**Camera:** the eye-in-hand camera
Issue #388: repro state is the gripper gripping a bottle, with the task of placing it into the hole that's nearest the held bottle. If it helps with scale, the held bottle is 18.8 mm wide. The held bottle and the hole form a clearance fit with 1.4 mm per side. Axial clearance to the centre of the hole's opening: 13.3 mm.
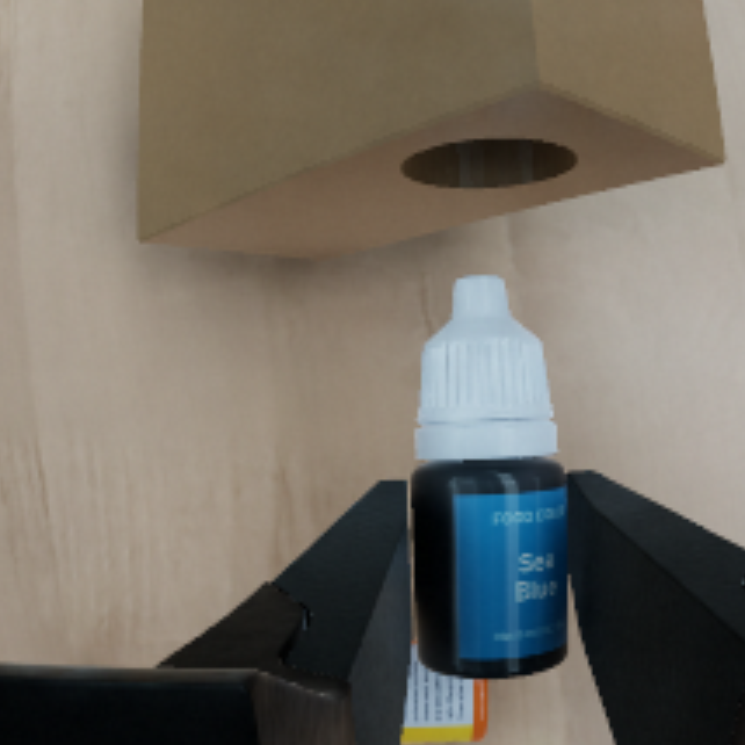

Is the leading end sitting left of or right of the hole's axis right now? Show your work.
Leading end at (478, 278), hole at (489, 165)
Gap along the axis ≈ 13.3 mm
Pushed straight in, it lands at (472, 173)
Its miss has a component of 17.1 px left
Scale that way ≈ 8.16 px/mm
Offset = 17.1 / 8.16 = 2.1 mm
So: left
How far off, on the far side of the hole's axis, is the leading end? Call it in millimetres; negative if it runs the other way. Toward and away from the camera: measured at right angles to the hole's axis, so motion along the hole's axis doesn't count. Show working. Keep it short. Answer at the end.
Leading end at (478, 278), hole at (489, 165)
Gap along the axis ≈ 13.3 mm
Pushed straight in, it lands at (472, 173)
Its miss has a component of 7.2 px away from the camera
Scale that way ≈ 2.22 px/mm
Offset = 7.2 / 2.22 = 3.2 mm
So: 3.2
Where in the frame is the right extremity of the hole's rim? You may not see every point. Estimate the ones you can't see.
(578, 161)
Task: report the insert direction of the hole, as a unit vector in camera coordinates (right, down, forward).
[-0.04, -1.00, 0.02]
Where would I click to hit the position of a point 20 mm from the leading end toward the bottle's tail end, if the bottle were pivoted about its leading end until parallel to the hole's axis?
(486, 442)
